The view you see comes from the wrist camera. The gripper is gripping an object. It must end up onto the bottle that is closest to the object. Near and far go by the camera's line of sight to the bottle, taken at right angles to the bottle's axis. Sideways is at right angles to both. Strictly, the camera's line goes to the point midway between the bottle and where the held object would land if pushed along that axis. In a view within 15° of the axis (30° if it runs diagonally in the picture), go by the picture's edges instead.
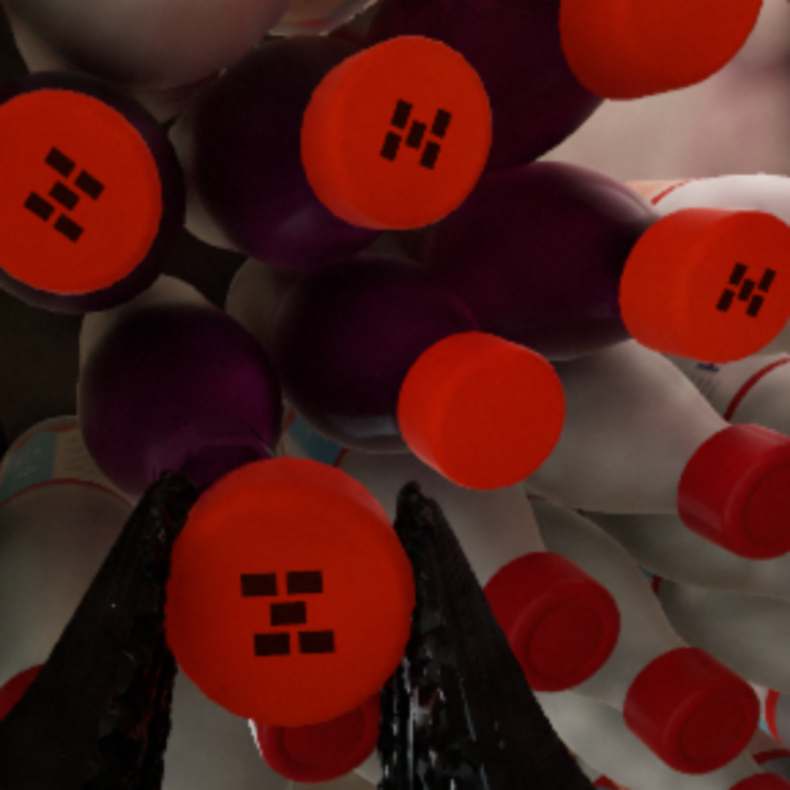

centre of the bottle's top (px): [224, 498]
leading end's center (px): [286, 568]
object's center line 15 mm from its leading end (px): [288, 610]
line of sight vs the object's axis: 18°
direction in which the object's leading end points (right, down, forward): [0.02, -0.15, 0.99]
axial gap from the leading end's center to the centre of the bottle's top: 38 mm
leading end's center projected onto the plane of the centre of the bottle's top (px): [233, 472]
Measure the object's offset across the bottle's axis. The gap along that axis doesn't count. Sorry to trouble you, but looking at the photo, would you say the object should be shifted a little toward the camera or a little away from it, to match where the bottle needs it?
away
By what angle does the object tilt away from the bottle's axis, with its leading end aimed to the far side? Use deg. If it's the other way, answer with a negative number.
15
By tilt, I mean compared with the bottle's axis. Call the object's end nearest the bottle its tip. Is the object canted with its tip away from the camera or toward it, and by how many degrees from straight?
Tip away from the camera, 15°
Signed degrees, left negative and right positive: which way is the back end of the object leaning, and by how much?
-9°
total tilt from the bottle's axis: 17°
